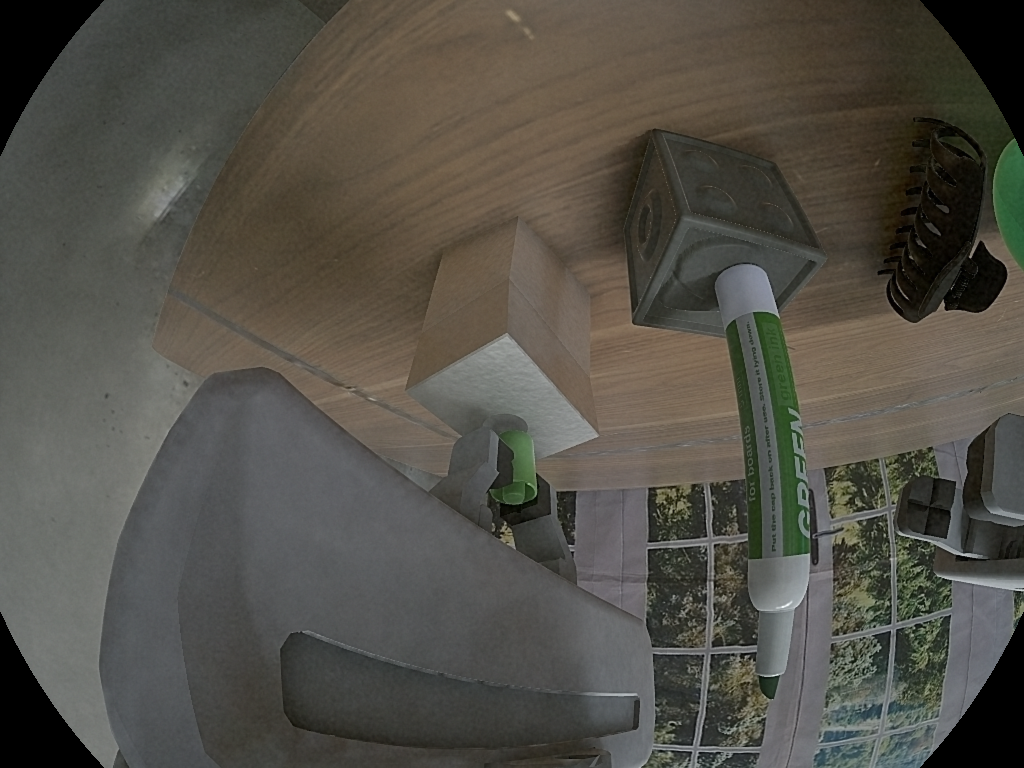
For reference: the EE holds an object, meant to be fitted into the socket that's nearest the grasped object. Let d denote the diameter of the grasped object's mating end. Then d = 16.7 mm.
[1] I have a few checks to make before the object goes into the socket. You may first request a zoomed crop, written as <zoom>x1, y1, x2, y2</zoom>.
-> <zoom>410, 360, 580, 530</zoom>
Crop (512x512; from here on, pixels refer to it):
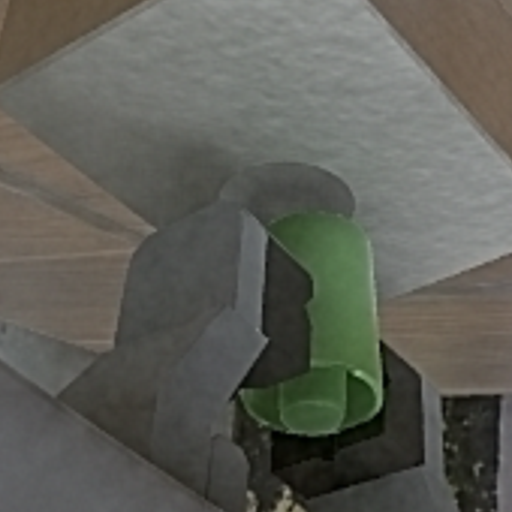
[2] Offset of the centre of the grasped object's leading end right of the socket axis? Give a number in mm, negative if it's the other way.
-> 3.7
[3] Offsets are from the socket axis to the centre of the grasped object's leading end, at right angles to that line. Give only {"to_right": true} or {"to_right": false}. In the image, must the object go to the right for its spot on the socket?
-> {"to_right": false}
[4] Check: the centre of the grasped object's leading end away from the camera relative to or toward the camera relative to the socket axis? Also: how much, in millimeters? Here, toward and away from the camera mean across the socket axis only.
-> Away, 4.5 mm
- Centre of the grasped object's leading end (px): (313, 248)
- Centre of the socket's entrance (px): (286, 205)
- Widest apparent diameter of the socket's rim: 136 px
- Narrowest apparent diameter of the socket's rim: 83 px
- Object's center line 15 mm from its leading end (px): (312, 339)
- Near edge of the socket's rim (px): (286, 161)
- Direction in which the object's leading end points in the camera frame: [0.01, -0.67, 0.74]
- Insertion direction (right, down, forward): [0.01, -0.72, 0.70]
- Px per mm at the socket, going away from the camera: 4.6
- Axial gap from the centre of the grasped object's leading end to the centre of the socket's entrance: 3.8 mm
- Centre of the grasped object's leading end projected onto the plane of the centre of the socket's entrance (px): (313, 225)
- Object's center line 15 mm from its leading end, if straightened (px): (312, 343)
